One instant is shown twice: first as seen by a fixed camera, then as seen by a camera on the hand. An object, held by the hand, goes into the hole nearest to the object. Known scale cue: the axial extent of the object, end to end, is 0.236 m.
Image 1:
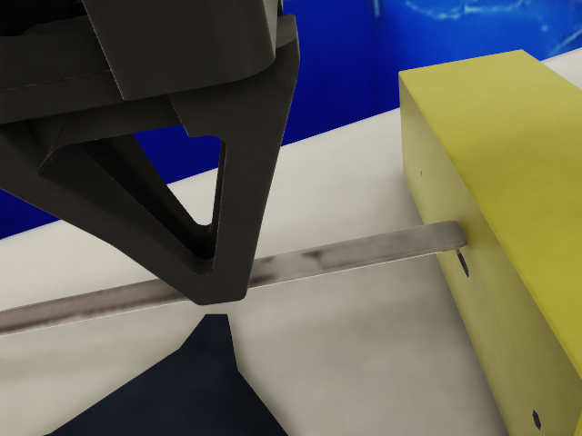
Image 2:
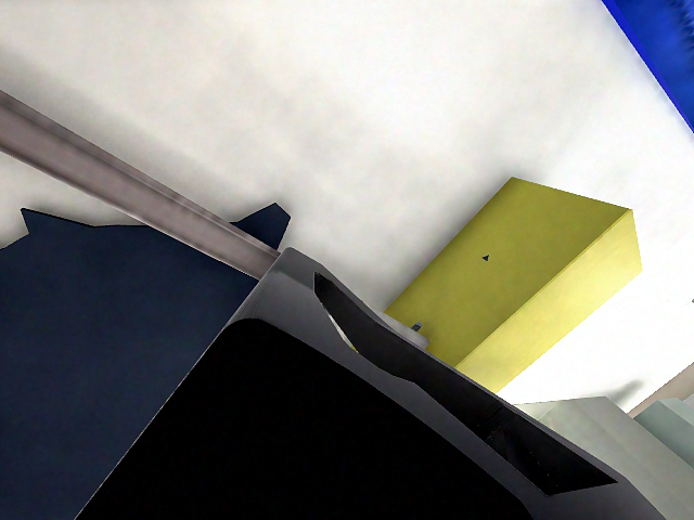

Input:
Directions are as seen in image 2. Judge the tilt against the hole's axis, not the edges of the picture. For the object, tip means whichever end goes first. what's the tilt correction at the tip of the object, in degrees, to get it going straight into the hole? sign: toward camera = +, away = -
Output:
-4°
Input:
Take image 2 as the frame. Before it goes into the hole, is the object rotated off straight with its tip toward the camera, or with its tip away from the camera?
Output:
It's rotated with its tip toward the camera.
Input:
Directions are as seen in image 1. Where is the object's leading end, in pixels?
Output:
(461, 232)
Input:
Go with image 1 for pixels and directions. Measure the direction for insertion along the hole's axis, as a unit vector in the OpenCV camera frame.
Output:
[0.98, -0.15, -0.10]
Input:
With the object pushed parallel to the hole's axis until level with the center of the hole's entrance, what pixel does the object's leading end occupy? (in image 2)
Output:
(422, 348)
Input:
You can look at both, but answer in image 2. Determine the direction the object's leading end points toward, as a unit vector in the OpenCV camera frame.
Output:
[0.73, 0.49, 0.49]
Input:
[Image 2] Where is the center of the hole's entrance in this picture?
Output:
(411, 332)
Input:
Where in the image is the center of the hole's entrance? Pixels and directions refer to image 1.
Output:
(461, 259)
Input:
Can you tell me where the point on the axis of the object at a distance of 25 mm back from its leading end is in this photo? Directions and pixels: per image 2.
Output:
(386, 329)
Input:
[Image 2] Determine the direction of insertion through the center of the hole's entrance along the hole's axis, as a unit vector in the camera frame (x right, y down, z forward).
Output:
[0.71, 0.45, 0.55]
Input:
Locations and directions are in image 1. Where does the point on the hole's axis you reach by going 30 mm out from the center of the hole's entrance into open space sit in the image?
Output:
(357, 273)
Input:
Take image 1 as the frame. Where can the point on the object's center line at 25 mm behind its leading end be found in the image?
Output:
(371, 250)
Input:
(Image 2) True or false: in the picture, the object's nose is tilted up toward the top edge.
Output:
False
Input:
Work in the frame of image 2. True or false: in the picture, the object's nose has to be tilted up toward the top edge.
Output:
True
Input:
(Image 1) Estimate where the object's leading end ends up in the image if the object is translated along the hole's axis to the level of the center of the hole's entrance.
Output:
(463, 232)
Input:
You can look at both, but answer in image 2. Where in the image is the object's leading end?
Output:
(421, 348)
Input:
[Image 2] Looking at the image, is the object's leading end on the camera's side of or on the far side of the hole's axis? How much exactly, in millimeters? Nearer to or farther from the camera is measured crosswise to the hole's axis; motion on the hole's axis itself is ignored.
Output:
9.2 mm to the camera's side
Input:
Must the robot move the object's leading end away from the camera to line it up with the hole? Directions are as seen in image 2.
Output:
Yes
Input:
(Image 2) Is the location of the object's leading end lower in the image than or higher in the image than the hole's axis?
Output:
Lower
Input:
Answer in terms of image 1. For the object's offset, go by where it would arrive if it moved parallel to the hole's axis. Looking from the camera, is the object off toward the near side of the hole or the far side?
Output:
Near side
